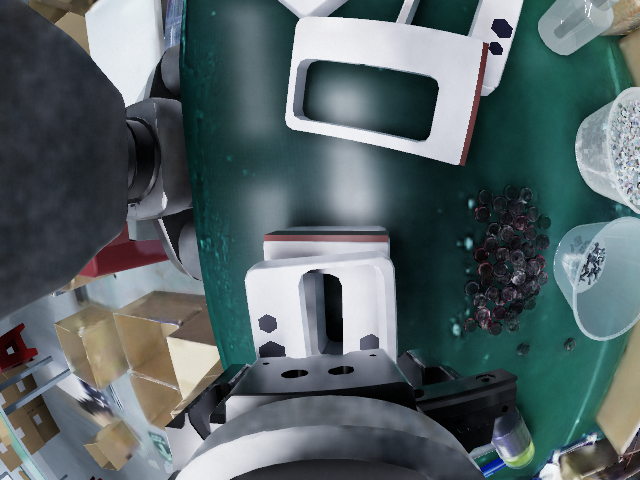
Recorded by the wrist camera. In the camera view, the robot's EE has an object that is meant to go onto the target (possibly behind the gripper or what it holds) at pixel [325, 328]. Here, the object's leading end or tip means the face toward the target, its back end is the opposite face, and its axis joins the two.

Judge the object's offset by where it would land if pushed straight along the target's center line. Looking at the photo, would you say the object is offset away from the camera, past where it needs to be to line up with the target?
Yes

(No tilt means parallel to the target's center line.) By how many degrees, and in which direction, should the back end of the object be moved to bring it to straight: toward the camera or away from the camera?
9°, away from the camera

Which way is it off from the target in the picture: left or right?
Right

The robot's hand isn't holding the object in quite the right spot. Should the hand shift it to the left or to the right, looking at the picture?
It should shift it to the left.

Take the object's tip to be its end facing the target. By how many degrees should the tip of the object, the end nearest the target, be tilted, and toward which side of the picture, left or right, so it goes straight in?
11° to the right

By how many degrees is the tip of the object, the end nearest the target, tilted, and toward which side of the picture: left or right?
11° to the left

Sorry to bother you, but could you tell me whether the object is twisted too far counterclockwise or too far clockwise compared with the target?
Counterclockwise
